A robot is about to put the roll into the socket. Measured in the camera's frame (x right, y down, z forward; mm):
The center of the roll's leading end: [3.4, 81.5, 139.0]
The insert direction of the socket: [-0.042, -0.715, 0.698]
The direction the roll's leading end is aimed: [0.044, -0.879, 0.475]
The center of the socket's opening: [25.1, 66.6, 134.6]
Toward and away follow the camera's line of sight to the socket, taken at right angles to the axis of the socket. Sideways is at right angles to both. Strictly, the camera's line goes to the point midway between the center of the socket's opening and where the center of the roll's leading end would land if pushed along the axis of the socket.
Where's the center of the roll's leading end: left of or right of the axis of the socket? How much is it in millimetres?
23.4 mm left
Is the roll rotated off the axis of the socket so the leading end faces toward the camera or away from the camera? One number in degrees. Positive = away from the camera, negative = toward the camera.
-15
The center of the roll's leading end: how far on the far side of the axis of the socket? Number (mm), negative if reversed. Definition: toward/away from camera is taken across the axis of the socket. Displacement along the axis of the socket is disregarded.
+11.1
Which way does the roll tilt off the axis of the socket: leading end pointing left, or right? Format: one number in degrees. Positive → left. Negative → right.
-7
